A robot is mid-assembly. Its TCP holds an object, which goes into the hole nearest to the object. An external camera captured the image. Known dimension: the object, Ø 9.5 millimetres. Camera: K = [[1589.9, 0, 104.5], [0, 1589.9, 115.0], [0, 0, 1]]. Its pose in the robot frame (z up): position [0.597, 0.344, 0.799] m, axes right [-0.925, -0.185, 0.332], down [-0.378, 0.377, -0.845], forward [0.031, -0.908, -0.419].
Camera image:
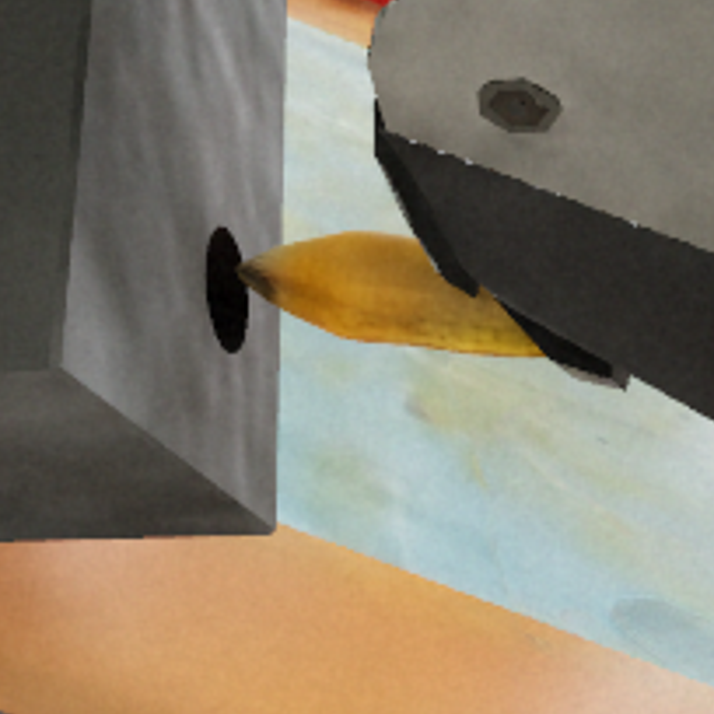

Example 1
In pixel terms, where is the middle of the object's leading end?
(234, 269)
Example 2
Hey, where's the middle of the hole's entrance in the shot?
(227, 289)
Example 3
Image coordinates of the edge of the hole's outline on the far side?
(247, 287)
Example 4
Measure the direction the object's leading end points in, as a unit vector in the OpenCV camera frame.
[-0.86, -0.07, 0.50]
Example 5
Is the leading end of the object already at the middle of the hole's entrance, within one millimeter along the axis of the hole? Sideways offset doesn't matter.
Yes
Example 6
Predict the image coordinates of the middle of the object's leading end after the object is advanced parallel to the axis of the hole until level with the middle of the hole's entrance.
(226, 270)
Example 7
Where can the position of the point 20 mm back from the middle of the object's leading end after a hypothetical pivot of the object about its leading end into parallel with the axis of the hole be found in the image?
(458, 248)
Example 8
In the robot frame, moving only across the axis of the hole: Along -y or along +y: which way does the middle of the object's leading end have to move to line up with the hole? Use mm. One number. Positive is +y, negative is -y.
0.9
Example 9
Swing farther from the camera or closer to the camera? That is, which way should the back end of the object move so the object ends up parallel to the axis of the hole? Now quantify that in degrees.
Farther, 7 degrees
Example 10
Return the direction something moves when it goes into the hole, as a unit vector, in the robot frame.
[0.81, -0.13, -0.57]
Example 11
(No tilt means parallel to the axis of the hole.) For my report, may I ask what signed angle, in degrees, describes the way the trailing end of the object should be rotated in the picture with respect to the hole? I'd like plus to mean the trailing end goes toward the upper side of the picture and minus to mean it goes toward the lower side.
+12°
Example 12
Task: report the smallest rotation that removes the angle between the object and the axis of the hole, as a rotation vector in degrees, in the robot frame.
[7, 7, 9]
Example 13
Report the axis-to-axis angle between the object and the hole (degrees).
14 degrees
